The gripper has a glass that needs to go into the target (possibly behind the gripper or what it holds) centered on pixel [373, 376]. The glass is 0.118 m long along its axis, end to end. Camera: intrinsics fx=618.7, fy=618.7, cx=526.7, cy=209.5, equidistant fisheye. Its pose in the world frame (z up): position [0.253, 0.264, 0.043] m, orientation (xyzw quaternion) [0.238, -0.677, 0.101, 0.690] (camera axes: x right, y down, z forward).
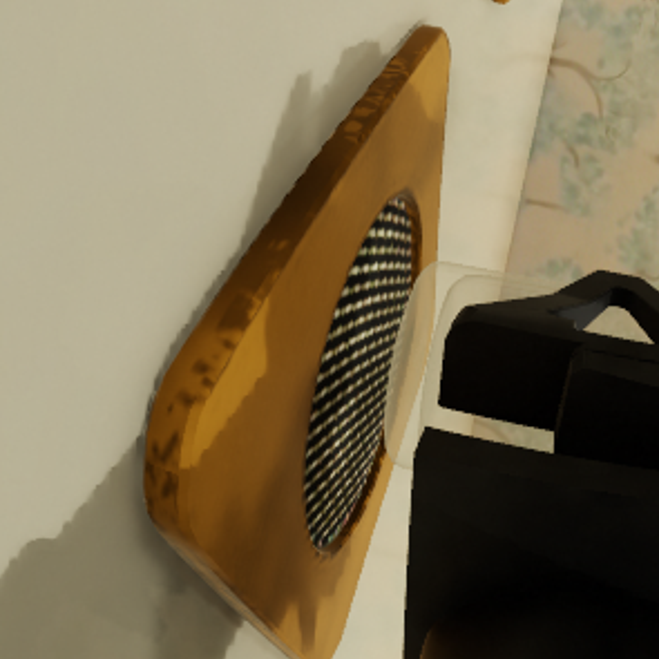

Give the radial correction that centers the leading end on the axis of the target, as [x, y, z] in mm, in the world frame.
[17.9, 9.9, 0.0]
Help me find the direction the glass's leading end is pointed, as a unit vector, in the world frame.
[-0.02, 0.02, -1.00]
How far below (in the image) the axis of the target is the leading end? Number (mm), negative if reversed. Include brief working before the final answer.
Leading end at (410, 362), target at (373, 376)
Gap along the axis ≈ 5.4 mm
Pushed straight in, it lands at (392, 357)
Its miss has a component of 22.7 px toward the top of the picture
Scale that way ≈ 3.53 px/mm
Offset = 22.7 / 3.53 = 6.4 mm
Final answer: -6.4
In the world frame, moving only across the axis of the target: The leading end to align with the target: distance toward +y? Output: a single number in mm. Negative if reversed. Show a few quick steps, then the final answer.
Move toward the bottom of the picture ≈ 6.4 mm, along [-0.18, 0.98, 0.00]
Move further from the camera ≈ -19.4 mm, along [-0.98, -0.18, 0.00]
y: 6.4 × 0.98 + -19.4 × -0.18 = 9.8 mm
Final answer: +9.8
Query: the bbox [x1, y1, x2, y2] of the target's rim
[306, 195, 421, 551]
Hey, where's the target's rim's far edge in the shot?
(404, 381)
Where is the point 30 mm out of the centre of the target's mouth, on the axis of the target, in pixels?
(484, 401)
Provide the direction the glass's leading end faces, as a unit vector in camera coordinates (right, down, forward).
[-0.98, -0.17, 0.04]
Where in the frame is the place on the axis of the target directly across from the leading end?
(393, 381)
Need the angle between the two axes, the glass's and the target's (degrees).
1
